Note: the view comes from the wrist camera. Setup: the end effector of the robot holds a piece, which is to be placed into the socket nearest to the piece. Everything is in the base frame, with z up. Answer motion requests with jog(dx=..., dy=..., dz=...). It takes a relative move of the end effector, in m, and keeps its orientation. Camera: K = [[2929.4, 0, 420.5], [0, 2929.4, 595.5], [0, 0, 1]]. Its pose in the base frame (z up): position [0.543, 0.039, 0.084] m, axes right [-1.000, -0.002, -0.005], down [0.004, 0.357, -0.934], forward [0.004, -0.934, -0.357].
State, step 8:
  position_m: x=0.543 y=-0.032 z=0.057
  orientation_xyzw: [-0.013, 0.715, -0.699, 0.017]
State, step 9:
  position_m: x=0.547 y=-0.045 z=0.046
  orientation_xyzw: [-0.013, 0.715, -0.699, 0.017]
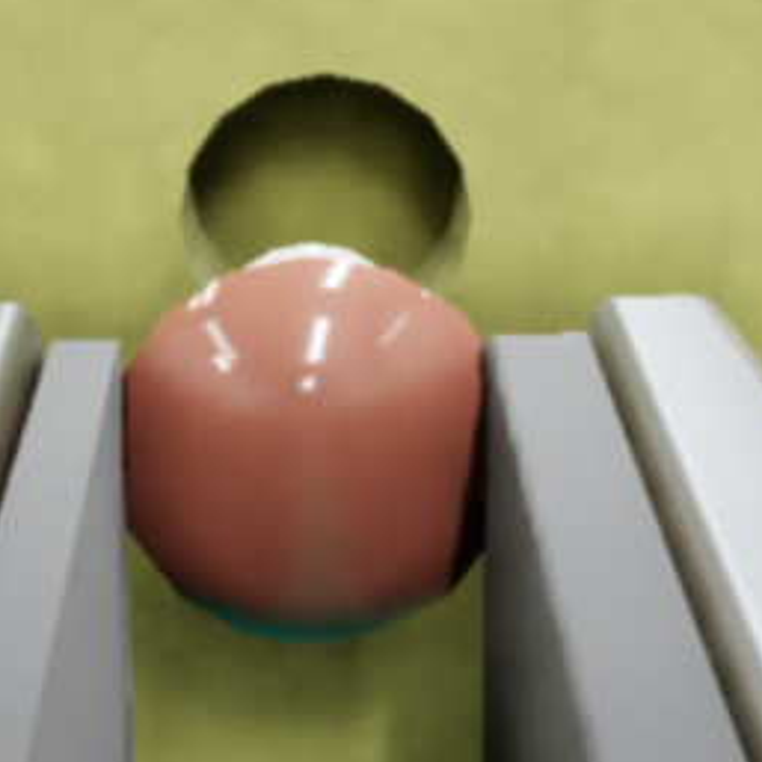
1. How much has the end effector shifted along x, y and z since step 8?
x=0.004 y=-0.013 z=-0.011
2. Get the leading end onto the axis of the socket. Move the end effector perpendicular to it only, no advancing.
jog(dx=-0.001, dy=0.000, dz=0.003)
